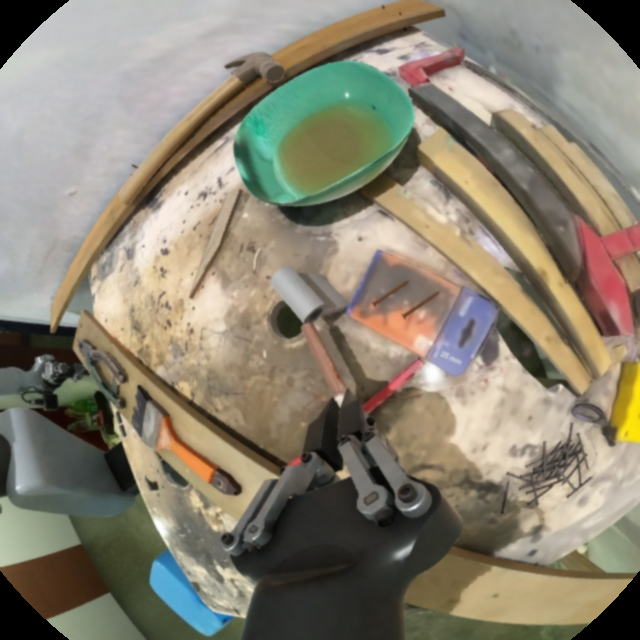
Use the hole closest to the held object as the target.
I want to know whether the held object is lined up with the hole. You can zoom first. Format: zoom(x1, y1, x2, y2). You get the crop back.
zoom(250, 300, 350, 400)
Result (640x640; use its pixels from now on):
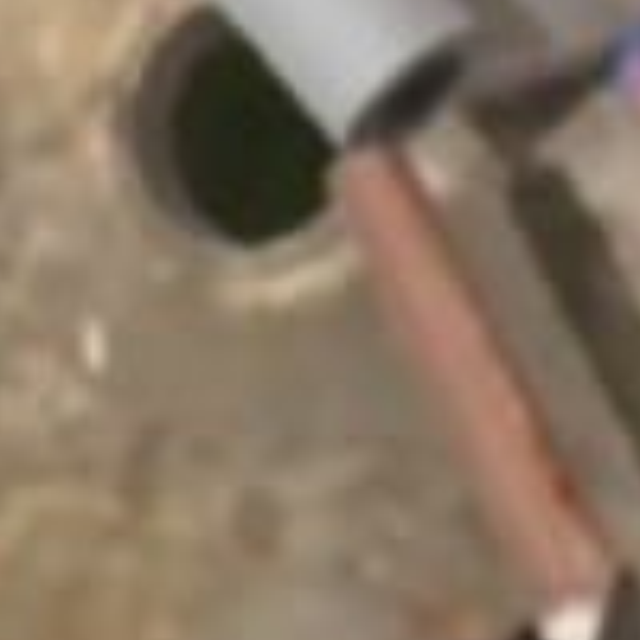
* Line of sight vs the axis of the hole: 70°
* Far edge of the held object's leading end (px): (372, 170)
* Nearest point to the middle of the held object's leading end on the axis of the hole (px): (430, 107)
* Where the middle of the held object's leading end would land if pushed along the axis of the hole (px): (351, 146)
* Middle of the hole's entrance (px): (419, 94)
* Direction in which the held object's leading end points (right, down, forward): [-0.44, -0.84, 0.33]

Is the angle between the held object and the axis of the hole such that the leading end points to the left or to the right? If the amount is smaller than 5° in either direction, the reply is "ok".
Right

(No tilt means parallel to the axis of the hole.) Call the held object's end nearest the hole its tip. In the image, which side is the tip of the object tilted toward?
Right
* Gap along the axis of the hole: 2.0 mm
